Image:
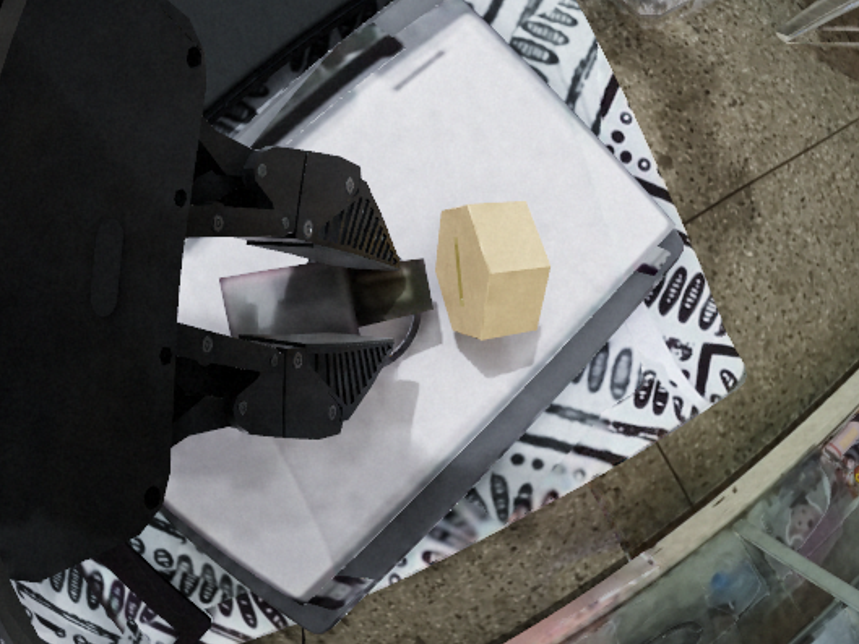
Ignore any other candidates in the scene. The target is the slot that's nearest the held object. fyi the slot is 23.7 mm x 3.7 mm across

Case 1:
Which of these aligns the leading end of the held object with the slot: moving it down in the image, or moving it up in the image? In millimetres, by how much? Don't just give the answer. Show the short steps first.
Leading end at (428, 283), slot at (458, 271)
Gap along the axis ≈ 12.2 mm
Pushed straight in, it lands at (455, 280)
Its miss has a component of 7.8 px down in the image
Scale that way ≈ 2.33 px/mm
Offset = 7.8 / 2.33 = 3.3 mm
=> Up, 3.3 mm
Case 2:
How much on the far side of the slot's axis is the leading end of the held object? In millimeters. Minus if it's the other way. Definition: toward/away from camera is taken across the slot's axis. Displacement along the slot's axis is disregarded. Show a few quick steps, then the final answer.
Leading end at (428, 283), slot at (458, 271)
Gap along the axis ≈ 12.2 mm
Pushed straight in, it lands at (455, 280)
Its miss has a component of 4.5 px farther from the camera
Scale that way ≈ 0.83 px/mm
Offset = 4.5 / 0.83 = 5.4 mm
=> 5.4
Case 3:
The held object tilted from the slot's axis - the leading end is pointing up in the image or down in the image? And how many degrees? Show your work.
Leading end at (428, 283)
50 mm back along its center line: (316, 305)
If it were straight, that would be at (312, 298)
The difference has a component of 7.8 px down in the image
At about 2.55 px/mm, that's 7.8 / 2.55 = 3.1 mm
Its tail end leans asin(3.1 / 50) = 4° that way, so its leading end points up in the image
=> Up, 4°
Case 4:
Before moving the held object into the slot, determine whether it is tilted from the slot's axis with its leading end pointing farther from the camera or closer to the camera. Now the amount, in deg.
Farther, 7°
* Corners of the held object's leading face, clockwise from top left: (423, 257), (426, 257), (433, 309), (430, 308)
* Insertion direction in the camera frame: [0.85, -0.11, 0.52]
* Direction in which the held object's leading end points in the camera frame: [0.77, -0.16, 0.62]
